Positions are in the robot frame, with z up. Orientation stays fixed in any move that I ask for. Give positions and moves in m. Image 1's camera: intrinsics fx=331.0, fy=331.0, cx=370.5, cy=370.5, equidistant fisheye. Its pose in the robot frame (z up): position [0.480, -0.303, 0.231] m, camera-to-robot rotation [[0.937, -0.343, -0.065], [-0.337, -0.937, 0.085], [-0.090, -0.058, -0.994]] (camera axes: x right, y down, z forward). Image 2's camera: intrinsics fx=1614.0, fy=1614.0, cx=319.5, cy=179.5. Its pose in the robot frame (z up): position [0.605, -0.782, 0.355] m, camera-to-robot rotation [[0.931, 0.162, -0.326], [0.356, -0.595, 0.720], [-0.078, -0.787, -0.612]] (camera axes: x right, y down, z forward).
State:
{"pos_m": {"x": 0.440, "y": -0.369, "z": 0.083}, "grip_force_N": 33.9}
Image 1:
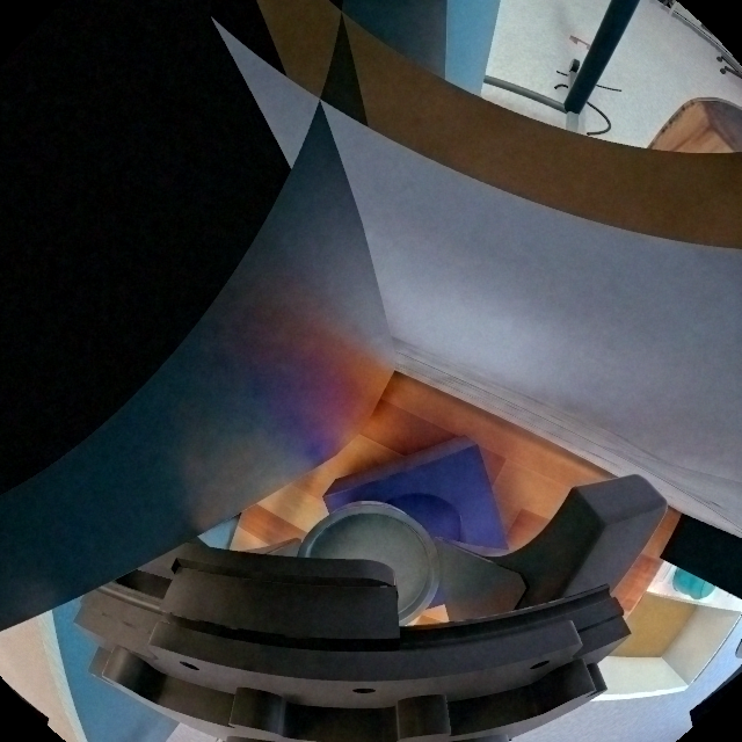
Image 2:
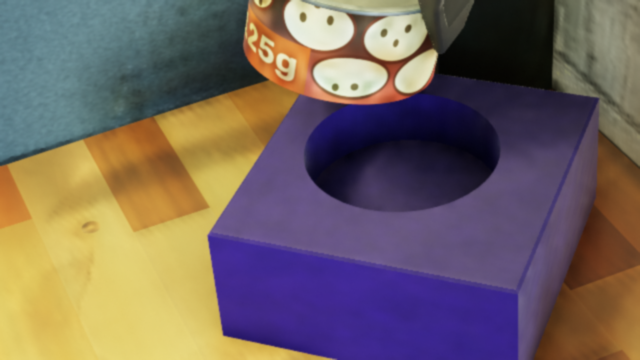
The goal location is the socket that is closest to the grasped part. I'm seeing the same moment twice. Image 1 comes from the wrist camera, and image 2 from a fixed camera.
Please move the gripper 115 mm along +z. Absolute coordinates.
{"x": 0.440, "y": -0.369, "z": 0.198}
